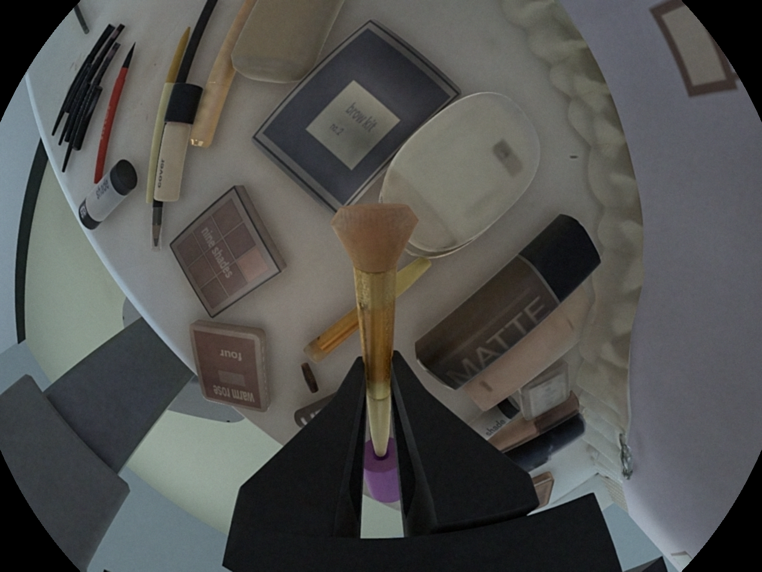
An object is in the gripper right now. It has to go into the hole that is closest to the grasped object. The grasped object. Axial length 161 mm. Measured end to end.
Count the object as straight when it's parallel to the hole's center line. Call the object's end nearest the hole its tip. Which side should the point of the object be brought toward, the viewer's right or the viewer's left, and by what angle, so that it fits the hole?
The viewer's right, 3°

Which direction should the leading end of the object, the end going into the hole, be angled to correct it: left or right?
right

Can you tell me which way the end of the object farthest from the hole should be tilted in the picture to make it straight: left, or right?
Left

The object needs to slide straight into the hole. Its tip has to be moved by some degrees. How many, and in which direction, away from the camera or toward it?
19 degrees, toward the camera.

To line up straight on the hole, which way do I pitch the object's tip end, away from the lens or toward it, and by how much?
Toward the lens, 19°
